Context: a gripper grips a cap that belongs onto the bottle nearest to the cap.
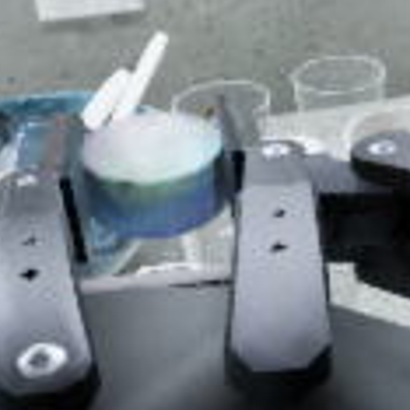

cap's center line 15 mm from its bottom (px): (152, 143)
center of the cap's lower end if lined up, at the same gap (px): (161, 232)
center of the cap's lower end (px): (158, 197)

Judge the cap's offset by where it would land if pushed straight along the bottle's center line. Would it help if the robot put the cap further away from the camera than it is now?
No

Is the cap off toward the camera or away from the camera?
away from the camera

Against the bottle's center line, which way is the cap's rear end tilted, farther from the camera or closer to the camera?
closer

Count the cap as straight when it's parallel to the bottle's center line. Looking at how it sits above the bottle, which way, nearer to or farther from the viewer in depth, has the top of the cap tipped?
Toward the viewer
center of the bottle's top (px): (170, 297)
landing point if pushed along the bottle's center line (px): (167, 259)
